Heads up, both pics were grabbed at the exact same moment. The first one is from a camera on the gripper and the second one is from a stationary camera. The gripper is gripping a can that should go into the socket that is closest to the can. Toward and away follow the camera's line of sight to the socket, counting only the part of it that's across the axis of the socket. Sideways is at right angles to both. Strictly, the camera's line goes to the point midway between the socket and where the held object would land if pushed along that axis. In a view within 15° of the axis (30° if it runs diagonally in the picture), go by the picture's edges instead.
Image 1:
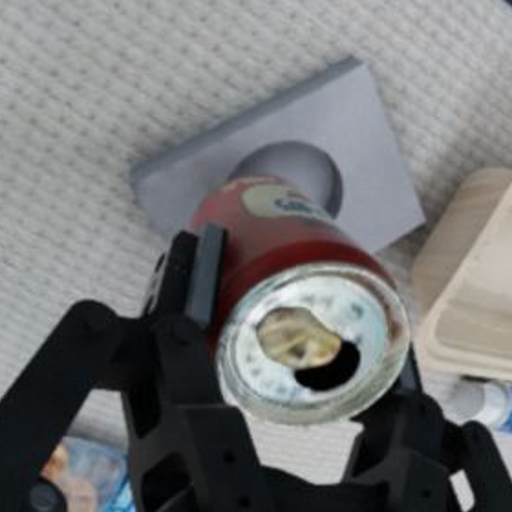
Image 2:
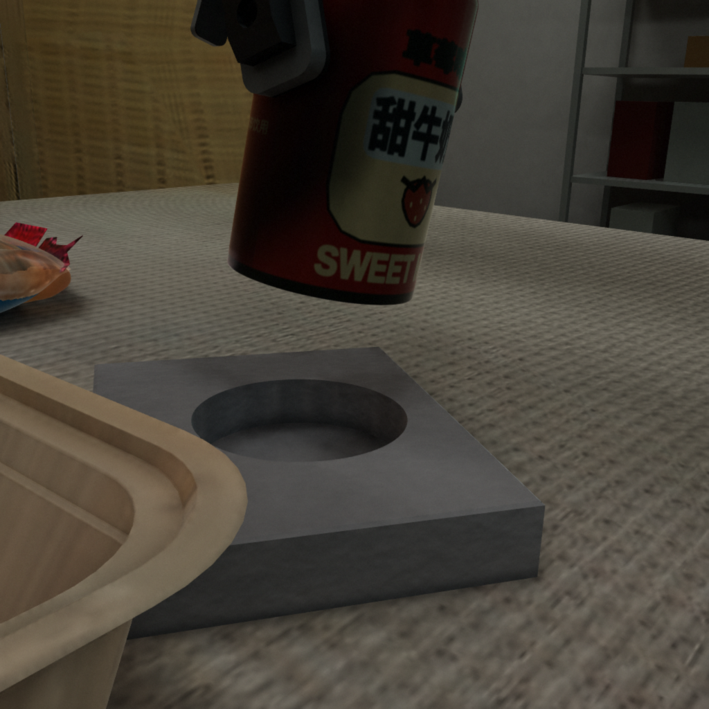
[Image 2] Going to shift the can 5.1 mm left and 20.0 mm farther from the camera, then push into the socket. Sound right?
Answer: No. That move goes the wrong way. Tilt the can's back end 10 deg left, pivoting on its leading end. Move the can 5.1 mm left and 20.0 mm closer to the camera. Then push it straight in.
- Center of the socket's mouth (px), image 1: (284, 200)
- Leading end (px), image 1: (256, 238)
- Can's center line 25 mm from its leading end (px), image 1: (268, 262)
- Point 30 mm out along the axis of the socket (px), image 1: (304, 231)
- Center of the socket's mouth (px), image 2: (300, 415)
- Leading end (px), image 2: (320, 279)
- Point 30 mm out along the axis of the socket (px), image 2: (300, 306)
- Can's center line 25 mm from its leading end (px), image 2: (337, 190)
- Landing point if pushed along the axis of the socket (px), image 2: (319, 389)
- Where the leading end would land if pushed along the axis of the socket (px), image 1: (239, 203)
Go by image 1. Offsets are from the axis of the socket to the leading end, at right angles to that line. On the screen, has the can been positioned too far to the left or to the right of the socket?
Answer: It has been positioned too far to the left.
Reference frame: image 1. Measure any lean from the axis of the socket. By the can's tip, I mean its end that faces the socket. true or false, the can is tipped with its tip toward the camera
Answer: false
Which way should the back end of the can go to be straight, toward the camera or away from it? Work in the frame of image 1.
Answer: Away from the camera, by 10°.
